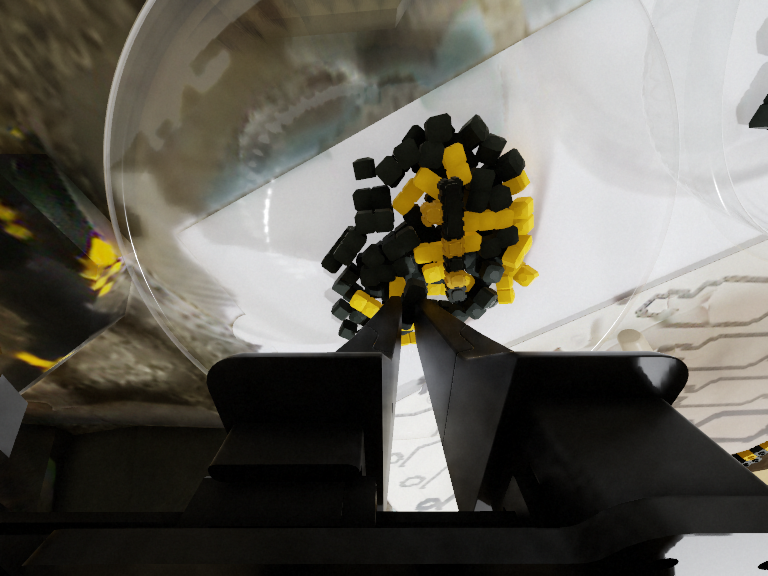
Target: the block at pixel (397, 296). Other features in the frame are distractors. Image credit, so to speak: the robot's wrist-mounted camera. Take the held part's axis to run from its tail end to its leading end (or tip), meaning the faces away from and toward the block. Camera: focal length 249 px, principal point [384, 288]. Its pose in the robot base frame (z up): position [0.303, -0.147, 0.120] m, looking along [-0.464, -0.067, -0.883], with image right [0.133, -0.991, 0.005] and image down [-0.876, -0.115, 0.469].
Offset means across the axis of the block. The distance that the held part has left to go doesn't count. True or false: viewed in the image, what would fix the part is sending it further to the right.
False
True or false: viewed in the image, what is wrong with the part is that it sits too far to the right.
True
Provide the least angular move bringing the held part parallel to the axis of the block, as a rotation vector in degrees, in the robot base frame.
[0, 1, 0]
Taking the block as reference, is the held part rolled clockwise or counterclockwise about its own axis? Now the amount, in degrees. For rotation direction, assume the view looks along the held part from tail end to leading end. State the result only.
Clockwise, 17°
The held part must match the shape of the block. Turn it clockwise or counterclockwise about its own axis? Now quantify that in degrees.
Counterclockwise, 17°
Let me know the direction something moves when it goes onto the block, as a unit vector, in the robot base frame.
[0.00, 0.00, -1.00]
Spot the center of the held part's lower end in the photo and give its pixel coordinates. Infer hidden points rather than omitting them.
[408, 300]
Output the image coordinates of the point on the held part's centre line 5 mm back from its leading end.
[409, 306]
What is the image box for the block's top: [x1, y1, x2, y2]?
[389, 282, 405, 309]
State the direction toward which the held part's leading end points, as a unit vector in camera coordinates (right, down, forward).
[0.00, -0.49, 0.87]
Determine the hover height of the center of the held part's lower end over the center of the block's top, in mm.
5 mm
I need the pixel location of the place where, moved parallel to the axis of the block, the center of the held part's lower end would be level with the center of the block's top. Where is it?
[407, 295]
